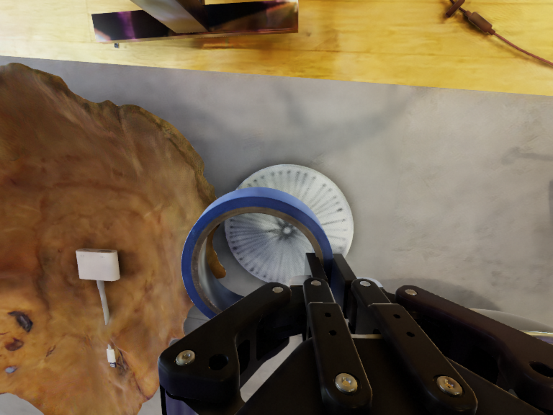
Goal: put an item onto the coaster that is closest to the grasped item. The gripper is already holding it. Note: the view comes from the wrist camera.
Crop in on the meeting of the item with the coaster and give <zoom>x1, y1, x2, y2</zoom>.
<zoom>100, 85, 430, 415</zoom>
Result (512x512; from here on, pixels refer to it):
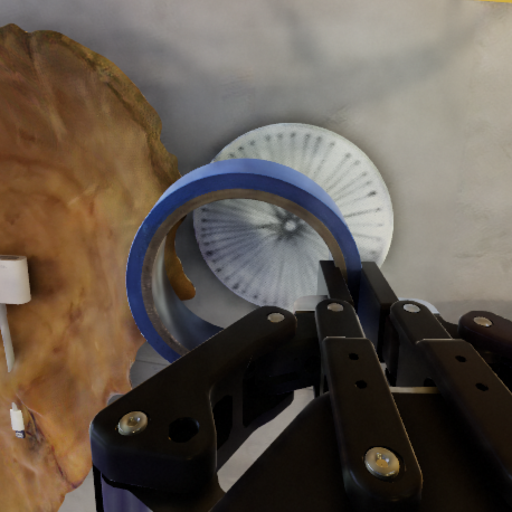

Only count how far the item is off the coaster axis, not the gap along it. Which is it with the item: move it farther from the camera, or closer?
Move it closer to the camera, 9.5 mm.

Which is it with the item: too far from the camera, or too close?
Too far from the camera, 9.5 mm.

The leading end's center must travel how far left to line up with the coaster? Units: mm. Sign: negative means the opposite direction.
-14.3

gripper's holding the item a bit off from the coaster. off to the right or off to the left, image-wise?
to the left

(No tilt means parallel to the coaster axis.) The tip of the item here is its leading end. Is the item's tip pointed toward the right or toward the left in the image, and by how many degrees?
Toward the left, 7°

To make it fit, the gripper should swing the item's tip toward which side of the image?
Right

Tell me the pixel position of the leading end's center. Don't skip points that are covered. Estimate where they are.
(247, 261)

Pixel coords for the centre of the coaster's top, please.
(290, 225)

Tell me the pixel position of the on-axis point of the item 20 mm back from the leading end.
(244, 284)

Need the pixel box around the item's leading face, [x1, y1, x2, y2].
[142, 158, 351, 349]

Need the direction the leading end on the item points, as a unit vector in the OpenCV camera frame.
[0.00, -0.30, 0.95]

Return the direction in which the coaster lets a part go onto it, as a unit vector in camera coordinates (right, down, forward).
[0.12, -0.28, 0.95]

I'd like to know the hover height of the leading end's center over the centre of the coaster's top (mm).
33.4 mm

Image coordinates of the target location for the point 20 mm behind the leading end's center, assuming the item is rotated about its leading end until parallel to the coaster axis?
(237, 283)

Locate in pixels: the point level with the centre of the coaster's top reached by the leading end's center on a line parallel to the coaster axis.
(258, 232)

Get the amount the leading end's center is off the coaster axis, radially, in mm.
17.1 mm
